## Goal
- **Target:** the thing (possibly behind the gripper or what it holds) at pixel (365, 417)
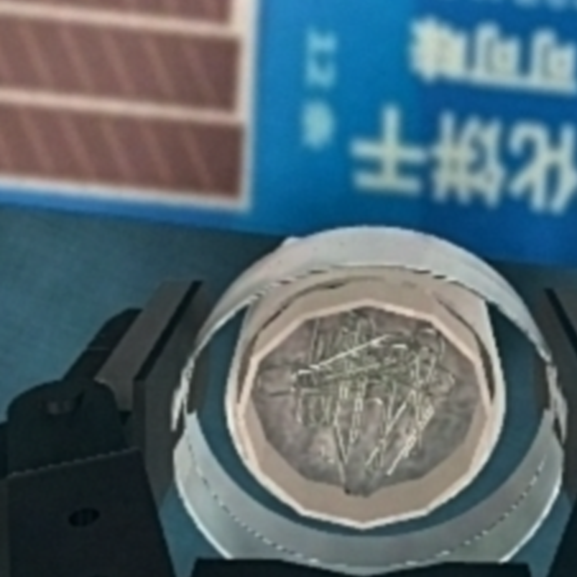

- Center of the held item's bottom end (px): (370, 389)
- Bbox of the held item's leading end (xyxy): [192, 226, 547, 536]
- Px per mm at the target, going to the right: 5.1
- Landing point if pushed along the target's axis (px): (370, 307)
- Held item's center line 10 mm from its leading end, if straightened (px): (370, 428)

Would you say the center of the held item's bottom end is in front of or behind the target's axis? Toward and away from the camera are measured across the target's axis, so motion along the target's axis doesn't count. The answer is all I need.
In front

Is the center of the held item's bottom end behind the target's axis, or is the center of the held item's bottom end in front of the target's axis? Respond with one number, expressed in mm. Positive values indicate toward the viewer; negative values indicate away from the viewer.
23.6

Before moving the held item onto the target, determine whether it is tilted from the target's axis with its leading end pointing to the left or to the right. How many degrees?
Right, 1°

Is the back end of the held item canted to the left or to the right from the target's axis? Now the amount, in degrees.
Left, 1°

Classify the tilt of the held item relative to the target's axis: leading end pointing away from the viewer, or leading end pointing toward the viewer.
Toward

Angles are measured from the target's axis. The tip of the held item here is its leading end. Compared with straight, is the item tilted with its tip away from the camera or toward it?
It's tilted with its tip toward the camera.
